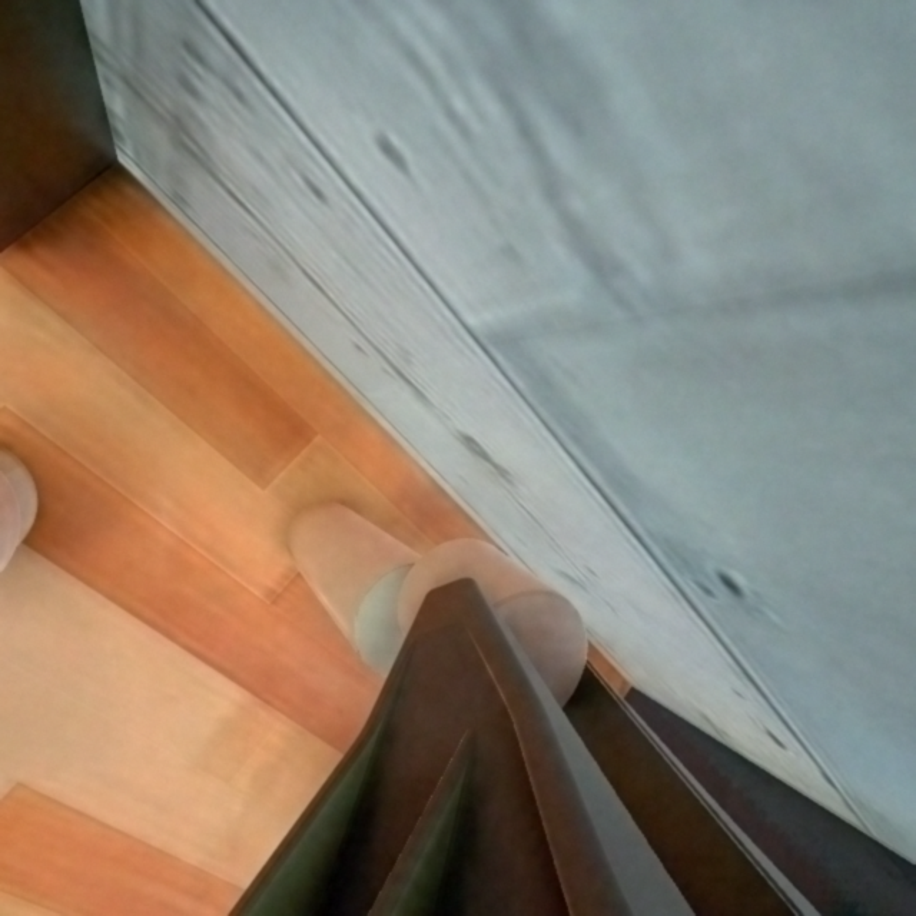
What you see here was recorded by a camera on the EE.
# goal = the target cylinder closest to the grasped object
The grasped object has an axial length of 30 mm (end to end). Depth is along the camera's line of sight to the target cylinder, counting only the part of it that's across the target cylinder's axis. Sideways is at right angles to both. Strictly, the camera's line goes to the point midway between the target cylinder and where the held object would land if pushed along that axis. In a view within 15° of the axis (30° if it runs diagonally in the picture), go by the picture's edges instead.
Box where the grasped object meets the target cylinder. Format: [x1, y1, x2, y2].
[180, 420, 560, 800]
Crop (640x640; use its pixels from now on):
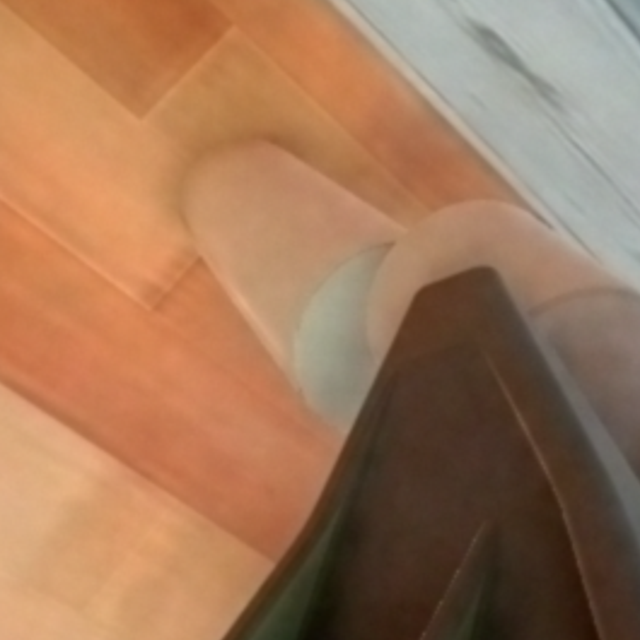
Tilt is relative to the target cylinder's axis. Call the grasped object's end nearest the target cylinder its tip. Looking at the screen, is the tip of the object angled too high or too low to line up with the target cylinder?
Too high
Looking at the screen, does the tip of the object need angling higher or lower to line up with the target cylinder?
Lower
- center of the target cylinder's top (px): (390, 339)
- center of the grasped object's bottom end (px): (469, 302)
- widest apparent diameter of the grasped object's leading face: 217 px
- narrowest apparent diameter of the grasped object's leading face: 179 px
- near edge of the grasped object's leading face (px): (397, 240)
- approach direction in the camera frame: [-0.45, -0.10, 0.89]
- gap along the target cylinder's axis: 15 mm
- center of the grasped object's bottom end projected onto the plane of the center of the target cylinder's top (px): (422, 269)
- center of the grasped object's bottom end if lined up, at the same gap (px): (433, 380)
